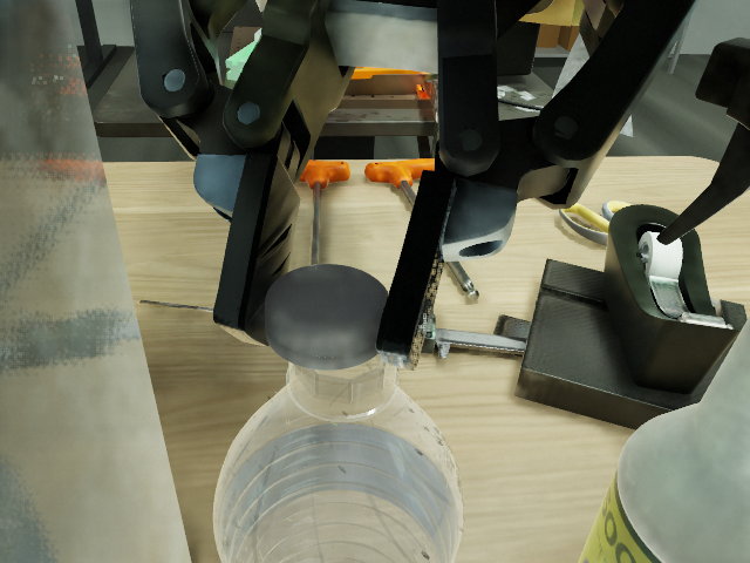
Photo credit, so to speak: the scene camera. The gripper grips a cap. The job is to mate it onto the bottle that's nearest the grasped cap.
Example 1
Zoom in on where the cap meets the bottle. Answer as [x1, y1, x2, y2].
[210, 260, 420, 470]
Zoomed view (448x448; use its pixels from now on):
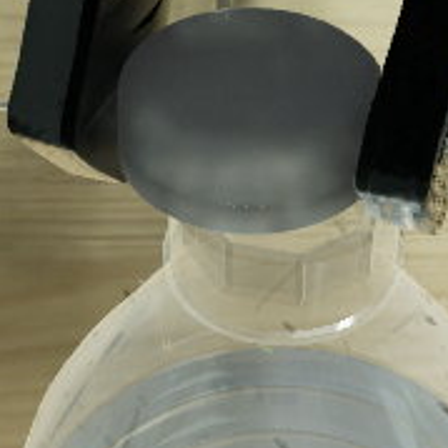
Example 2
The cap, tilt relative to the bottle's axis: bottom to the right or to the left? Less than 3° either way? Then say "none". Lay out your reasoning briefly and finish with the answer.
Bottom at (252, 149)
10 mm back along its center line: (253, 67)
If it were straight, that would be at (252, 68)
The difference has a component of 0.9 px to the right
At about 10.44 px/mm, that's 0.9 / 10.44 = 0.1 mm
Its top leans asin(0.1 / 10) = 1° that way, so its bottom points to the left
So: none
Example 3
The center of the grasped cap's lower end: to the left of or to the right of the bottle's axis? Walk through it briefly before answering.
Bottom at (252, 149), bottle at (285, 191)
Gap along the axis ≈ 5.4 mm
Pushed straight on, it lands at (251, 190)
Its miss has a component of 33.6 px to the left
Scale that way ≈ 9.75 px/mm
Offset = 33.6 / 9.75 = 3.4 mm
So: left
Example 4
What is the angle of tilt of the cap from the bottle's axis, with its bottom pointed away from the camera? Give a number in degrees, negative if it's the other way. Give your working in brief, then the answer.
Bottom at (252, 149)
10 mm back along its center line: (253, 67)
If it were straight, that would be at (252, 68)
The difference has a component of 1.8 px further from the camera
At about 6.12 px/mm, that's 1.8 / 6.12 = 0.3 mm
Its top leans asin(0.3 / 10) = 2° that way, so its bottom points nearer to the camera
So: -2
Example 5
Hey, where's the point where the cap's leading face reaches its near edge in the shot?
(249, 238)
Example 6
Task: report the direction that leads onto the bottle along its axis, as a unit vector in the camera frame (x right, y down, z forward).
[-0.05, 0.82, 0.57]
